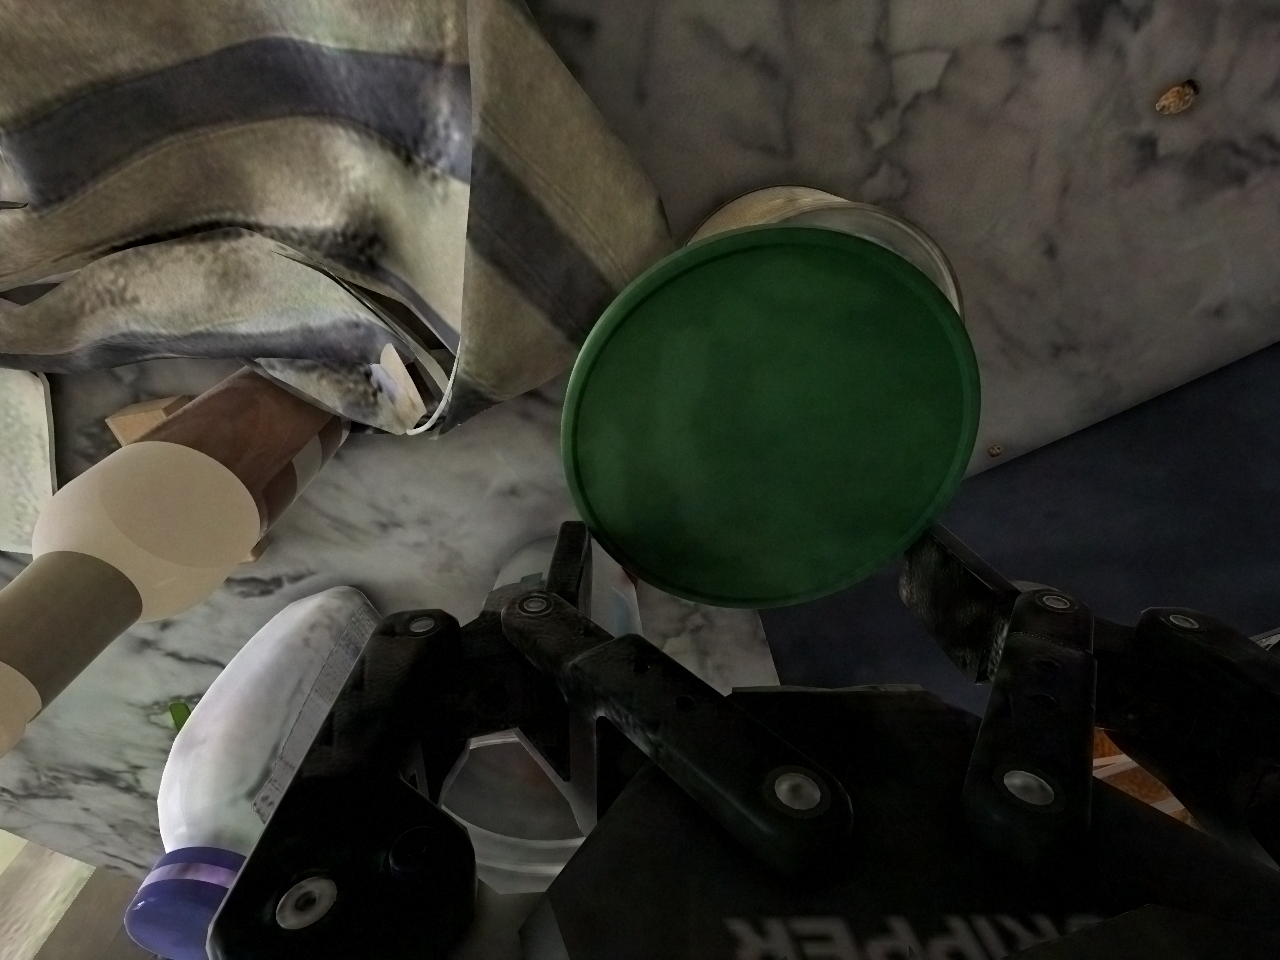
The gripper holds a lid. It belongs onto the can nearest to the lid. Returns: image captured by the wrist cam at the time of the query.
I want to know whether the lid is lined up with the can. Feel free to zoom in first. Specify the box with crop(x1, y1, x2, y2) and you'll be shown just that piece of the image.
crop(420, 40, 1140, 760)
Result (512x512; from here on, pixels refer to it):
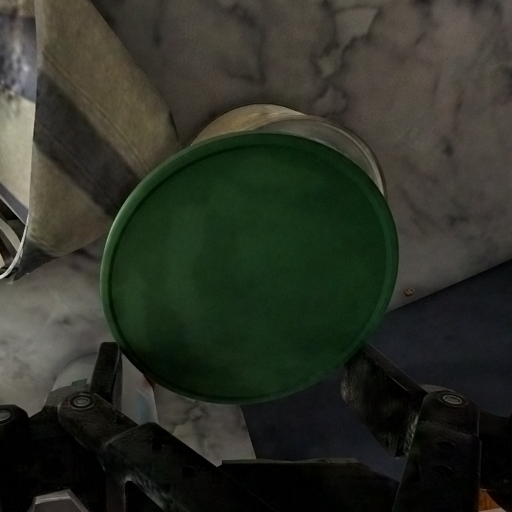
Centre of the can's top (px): [284, 226]
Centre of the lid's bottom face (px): [244, 281]
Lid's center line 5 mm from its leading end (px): [247, 288]
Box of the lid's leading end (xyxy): [101, 129, 389, 392]
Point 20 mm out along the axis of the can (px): [298, 243]
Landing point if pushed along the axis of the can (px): [220, 228]

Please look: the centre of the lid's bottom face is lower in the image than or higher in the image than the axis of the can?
Lower

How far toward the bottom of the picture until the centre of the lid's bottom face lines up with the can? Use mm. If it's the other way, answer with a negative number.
-0.8

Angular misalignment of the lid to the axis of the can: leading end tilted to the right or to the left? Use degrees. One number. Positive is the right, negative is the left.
0

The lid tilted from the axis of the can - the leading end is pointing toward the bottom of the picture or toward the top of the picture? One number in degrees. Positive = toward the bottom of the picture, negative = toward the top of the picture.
1
